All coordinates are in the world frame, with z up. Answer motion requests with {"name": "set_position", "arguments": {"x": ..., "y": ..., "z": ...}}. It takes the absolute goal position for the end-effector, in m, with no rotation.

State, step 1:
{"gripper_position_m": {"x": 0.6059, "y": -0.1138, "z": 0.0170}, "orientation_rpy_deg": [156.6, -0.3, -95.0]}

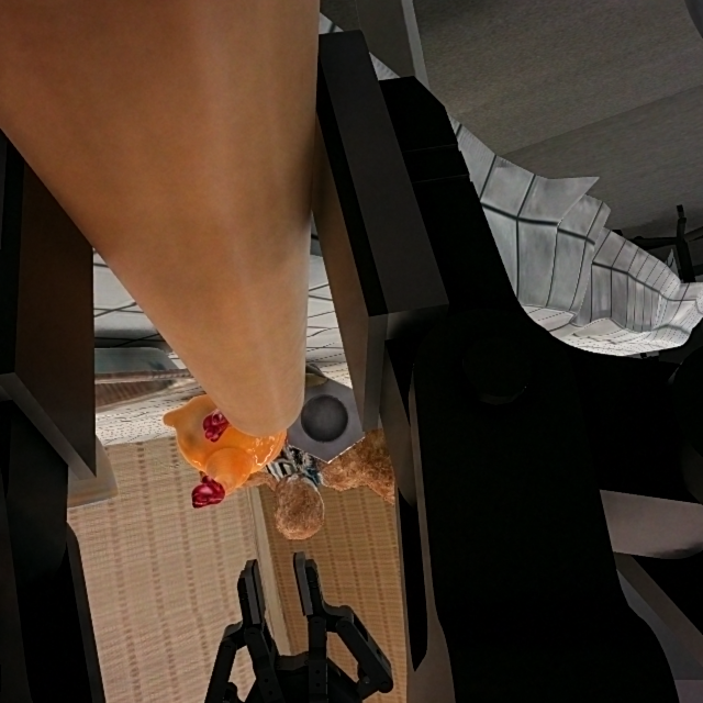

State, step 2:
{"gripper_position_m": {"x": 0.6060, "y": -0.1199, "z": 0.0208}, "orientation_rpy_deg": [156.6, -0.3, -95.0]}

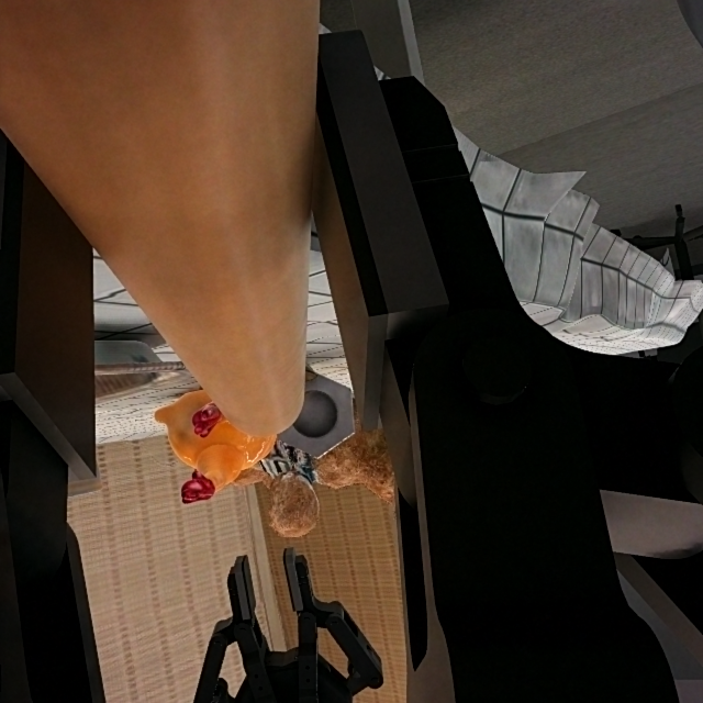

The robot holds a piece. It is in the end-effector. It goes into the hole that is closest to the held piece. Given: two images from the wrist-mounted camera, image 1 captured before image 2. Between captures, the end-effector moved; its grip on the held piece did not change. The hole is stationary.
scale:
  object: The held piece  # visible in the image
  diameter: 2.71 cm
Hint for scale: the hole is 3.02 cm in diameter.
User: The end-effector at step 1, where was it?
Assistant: {"x": 0.6059, "y": -0.1138, "z": 0.0170}
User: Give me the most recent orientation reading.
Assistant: [156.6, -0.3, -95.0]
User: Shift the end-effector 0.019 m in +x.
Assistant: {"name": "set_position", "arguments": {"x": 0.6250, "y": -0.1199, "z": 0.0208}}
